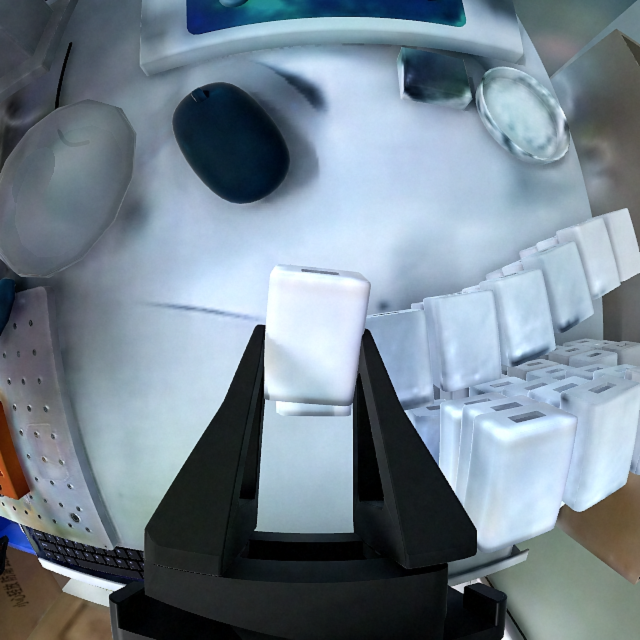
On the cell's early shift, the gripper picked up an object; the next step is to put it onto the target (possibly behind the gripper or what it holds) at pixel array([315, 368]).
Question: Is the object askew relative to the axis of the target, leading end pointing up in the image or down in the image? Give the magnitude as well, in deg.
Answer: 16° up
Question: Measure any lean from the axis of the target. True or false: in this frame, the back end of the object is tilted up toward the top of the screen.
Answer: False
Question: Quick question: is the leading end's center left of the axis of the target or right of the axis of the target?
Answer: left
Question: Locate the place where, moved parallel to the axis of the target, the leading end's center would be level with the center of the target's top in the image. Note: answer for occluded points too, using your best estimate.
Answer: [312, 322]
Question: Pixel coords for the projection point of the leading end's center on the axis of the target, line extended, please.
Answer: [315, 374]
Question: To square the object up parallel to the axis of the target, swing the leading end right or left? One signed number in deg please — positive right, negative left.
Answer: 1
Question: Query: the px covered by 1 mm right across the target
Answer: 2.3
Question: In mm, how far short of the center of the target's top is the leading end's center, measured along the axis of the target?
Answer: Hard to tell from nearly end-on: roughly 1 to 16 mm. A side view would settle it.
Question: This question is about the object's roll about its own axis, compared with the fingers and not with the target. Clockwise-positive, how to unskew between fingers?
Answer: -3°
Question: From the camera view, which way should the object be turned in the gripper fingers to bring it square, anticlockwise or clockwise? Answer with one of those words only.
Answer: anticlockwise
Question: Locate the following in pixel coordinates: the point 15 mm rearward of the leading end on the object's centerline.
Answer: [313, 337]
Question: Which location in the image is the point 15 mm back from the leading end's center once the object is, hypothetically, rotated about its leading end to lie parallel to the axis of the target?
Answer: [312, 326]
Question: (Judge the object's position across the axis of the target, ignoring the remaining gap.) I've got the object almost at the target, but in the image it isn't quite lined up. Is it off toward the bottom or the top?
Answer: top
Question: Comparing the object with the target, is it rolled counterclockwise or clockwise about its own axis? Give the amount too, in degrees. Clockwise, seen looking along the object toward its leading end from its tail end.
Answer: 6° clockwise
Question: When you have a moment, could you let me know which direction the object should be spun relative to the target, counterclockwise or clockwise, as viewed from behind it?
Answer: Counterclockwise
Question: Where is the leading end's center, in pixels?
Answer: [312, 323]
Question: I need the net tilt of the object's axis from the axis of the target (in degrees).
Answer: 16
